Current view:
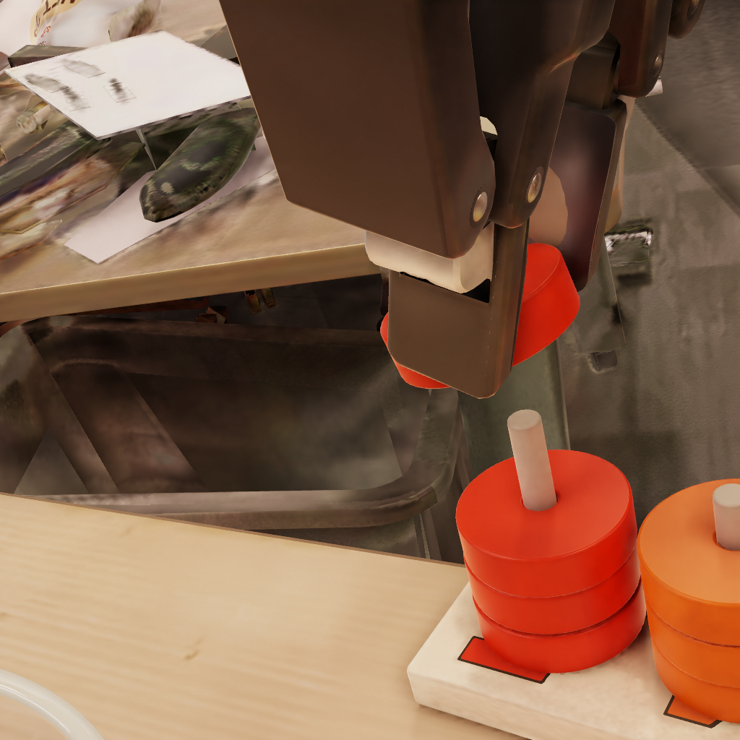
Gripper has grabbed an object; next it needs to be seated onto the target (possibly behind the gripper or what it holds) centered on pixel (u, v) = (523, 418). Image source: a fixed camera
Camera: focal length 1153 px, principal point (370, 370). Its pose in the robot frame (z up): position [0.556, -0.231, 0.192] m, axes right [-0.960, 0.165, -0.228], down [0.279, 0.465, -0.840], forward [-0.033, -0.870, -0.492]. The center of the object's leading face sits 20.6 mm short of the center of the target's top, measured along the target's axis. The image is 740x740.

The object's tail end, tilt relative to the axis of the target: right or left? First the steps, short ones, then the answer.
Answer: Leading end at (489, 336)
10 mm back along its center line: (468, 291)
If it were straight, that would be at (479, 290)
The difference has a component of 11.0 px left
At about 5.38 px/mm, that's 11.0 / 5.38 = 2.0 mm
Its tail end leans asin(2.0 / 10) = 12° that way, so its leading end points right
Answer: Left
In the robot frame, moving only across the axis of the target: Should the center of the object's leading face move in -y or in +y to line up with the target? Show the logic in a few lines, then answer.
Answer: Move right ≈ 3.4 mm, along [-0.99, 0.17, 0.00]
Move away from the camera ≈ 1.3 mm, along [-0.17, -0.99, 0.00]
y: 3.4 × 0.17 + 1.3 × -0.99 = -0.7 mm
Answer: -y
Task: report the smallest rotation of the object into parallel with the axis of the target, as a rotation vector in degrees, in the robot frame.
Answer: [-9, -10, 0]
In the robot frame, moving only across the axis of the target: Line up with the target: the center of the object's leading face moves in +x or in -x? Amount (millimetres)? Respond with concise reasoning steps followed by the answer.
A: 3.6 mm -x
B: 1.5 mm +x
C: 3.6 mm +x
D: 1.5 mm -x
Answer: Move right ≈ 3.4 mm, along [-0.99, 0.17, 0.00]
Move away from the camera ≈ 1.3 mm, along [-0.17, -0.99, 0.00]
x: 3.4 × -0.99 + 1.3 × -0.17 = -3.6 mm
Answer: A
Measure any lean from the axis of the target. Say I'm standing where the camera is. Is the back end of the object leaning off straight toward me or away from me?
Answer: Away
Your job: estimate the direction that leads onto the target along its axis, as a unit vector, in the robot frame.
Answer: [0.00, 0.00, -1.00]
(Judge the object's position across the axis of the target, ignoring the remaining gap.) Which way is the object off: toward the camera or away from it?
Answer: Toward the camera, 1.3 mm.
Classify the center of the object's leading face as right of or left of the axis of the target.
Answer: Left
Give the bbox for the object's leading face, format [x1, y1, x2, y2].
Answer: [401, 287, 581, 390]
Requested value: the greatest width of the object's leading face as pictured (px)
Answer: 194
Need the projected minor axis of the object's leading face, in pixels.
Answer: 71
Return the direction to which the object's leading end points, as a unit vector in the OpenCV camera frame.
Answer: [0.42, 0.84, 0.35]
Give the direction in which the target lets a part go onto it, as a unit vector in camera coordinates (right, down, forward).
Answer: [0.23, 0.84, 0.49]
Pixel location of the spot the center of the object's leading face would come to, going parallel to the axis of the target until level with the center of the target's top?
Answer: (507, 424)
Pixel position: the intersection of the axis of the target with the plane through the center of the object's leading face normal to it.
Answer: (505, 329)
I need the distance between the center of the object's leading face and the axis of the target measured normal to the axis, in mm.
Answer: 3.6
